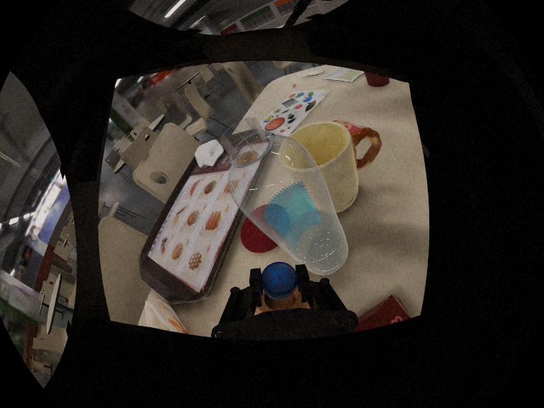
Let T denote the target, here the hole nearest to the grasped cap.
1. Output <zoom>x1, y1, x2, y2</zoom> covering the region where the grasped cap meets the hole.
<zoom>240, 240, 340, 340</zoom>
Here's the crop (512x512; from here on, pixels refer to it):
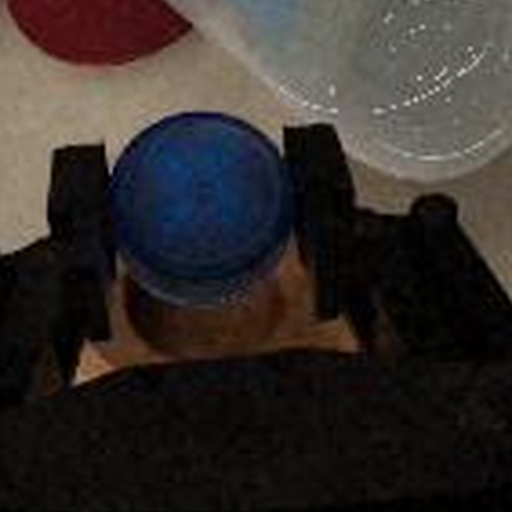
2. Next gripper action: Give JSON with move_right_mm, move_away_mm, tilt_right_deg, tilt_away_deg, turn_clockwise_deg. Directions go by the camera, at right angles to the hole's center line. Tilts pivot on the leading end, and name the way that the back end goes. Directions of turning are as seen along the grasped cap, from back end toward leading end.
{"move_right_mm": 0.2, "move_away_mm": -2.1, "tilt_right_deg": 0, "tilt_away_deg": 7, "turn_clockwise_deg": 0}
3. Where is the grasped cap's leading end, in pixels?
(201, 224)
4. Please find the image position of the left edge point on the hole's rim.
(121, 292)
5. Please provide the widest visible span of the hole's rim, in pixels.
166 px
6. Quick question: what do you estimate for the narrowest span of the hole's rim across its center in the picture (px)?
146 px
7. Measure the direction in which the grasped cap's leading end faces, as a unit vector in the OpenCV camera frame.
[0.05, 0.68, 0.74]
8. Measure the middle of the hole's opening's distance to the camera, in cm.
21.1 cm
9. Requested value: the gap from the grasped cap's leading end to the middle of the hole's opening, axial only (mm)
25.1 mm
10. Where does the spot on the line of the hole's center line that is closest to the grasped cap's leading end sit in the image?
(203, 234)
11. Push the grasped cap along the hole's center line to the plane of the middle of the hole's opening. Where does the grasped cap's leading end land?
(203, 280)
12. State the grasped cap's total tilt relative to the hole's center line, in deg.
7°
